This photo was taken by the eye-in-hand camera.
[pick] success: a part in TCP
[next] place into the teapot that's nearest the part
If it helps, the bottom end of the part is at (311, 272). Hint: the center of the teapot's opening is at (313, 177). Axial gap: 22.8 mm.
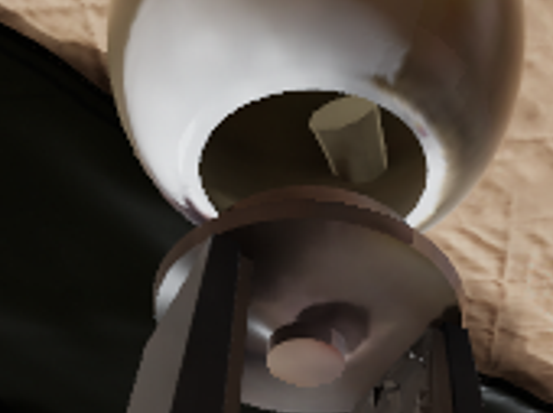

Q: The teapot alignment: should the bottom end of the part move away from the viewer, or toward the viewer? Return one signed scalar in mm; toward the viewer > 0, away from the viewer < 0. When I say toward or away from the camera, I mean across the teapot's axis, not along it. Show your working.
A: Leading end at (311, 272), teapot at (313, 177)
Gap along the axis ≈ 22.8 mm
Pushed straight in, it lands at (314, 166)
Its miss has a component of 11.0 px toward the viewer
Scale that way ≈ 4.12 px/mm
Offset = 11.0 / 4.12 = 2.7 mm
So: -2.7
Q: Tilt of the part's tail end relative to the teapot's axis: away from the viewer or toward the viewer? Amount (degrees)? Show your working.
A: Leading end at (311, 272)
10 mm back along its center line: (308, 322)
If it were straight, that would be at (310, 326)
The difference has a component of 3.3 px toward the viewer
At about 3.93 px/mm, that's 3.3 / 3.93 = 0.8 mm
Its tail end leans asin(0.8 / 10) = 5° that way, so its leading end points away from the viewer
So: Toward, 5°
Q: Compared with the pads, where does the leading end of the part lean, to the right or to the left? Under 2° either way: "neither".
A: neither
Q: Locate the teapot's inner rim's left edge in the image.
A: (197, 174)
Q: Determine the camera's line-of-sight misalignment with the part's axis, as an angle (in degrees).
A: 47°
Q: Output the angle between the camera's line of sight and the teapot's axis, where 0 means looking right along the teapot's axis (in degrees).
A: 46°
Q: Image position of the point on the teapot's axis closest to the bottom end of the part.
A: (310, 282)
